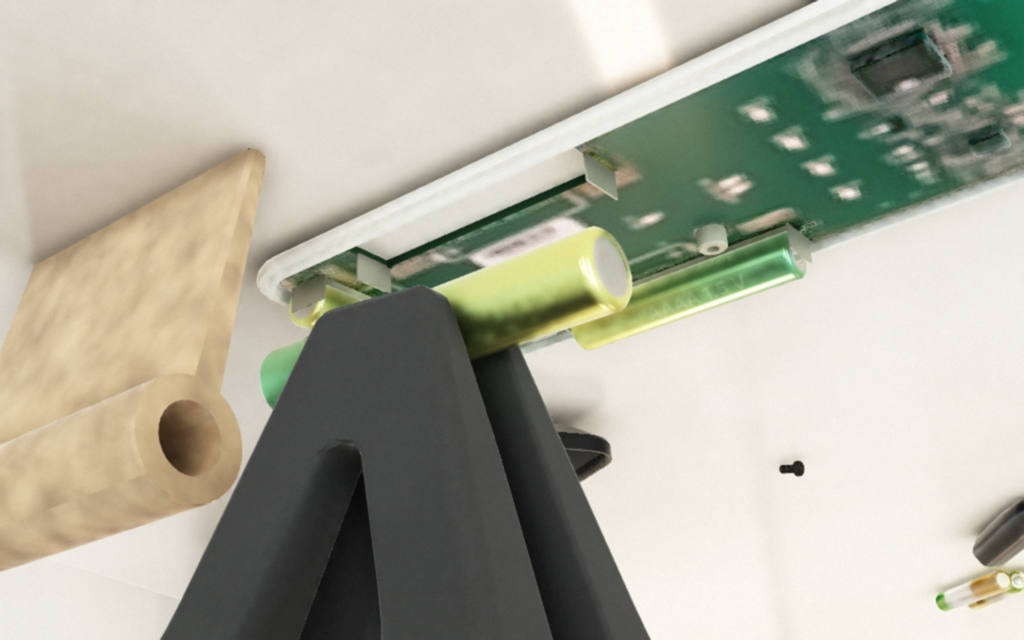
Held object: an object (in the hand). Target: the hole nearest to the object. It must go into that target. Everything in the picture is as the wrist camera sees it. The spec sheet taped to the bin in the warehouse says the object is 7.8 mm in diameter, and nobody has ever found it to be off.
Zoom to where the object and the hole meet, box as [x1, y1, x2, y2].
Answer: [80, 280, 400, 600]
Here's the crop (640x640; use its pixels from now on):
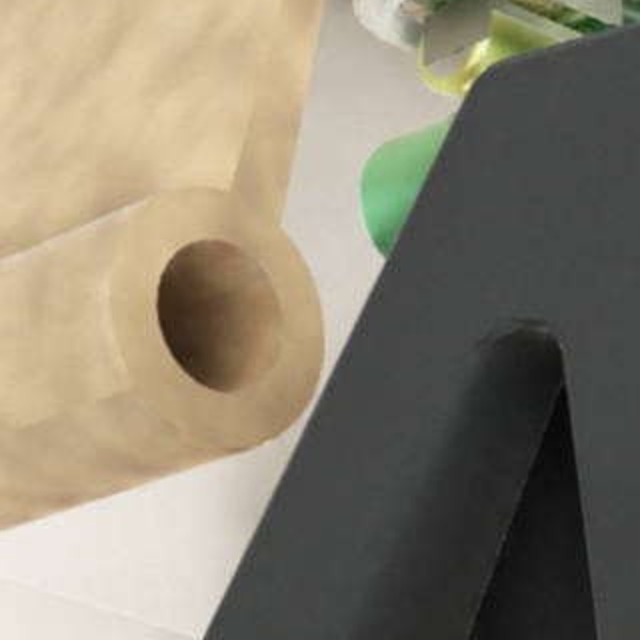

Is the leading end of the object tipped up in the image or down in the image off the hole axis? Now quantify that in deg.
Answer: 1 degree up

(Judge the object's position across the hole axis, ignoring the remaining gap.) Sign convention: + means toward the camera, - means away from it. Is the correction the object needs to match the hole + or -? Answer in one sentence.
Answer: The correction is -.

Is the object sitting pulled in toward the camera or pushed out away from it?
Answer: Pulled in toward the camera, 2.2 mm.
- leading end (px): [398, 214]
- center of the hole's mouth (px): [221, 315]
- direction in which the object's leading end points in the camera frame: [-0.80, 0.28, 0.53]
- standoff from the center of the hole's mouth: 17.6 mm
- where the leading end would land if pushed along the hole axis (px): [181, 297]
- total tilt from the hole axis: 1 degree
